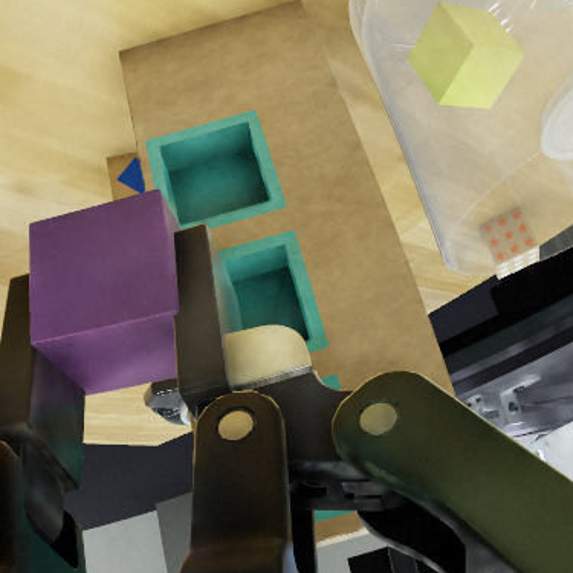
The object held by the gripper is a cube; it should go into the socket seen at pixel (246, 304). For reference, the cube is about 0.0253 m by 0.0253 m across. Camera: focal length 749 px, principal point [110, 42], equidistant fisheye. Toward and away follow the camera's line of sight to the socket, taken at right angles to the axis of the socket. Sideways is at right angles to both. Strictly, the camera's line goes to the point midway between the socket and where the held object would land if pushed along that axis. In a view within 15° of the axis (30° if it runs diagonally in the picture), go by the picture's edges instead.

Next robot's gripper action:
Swing the cube's back end 7° closer to the camera, pivoting on its leading end. Move the cube 22.9 mm right and 13.1 mm farther from the camera. Then slide it straight in.
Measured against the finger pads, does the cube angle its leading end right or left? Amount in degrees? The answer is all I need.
Left, 1°
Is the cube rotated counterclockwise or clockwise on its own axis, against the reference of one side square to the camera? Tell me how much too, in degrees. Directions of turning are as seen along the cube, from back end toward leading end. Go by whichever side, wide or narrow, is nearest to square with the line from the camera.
Clockwise, 26°
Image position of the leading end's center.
[142, 326]
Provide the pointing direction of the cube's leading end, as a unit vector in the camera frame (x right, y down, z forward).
[0.34, 0.70, 0.63]
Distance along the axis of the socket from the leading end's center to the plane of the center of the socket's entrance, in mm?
48.0 mm
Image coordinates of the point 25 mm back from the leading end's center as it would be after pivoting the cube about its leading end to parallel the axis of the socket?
[108, 277]
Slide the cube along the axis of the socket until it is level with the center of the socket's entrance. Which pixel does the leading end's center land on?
[186, 386]
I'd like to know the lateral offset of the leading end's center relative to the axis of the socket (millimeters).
26.4 mm
